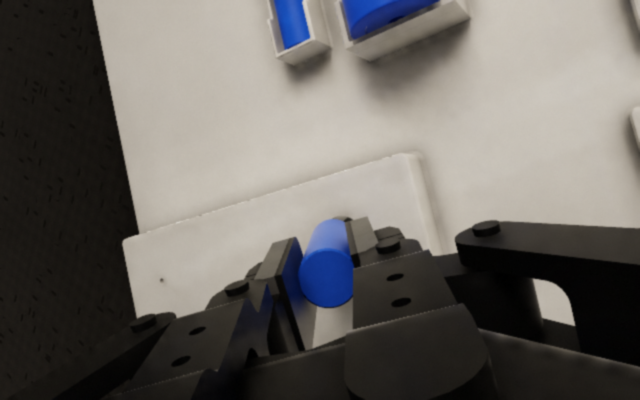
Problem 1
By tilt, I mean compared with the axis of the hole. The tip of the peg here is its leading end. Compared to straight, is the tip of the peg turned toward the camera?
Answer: No
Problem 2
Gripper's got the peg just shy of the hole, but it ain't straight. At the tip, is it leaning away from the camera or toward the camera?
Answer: Away
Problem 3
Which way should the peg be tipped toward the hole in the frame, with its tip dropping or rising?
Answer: dropping
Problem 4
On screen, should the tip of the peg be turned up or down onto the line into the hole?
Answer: down
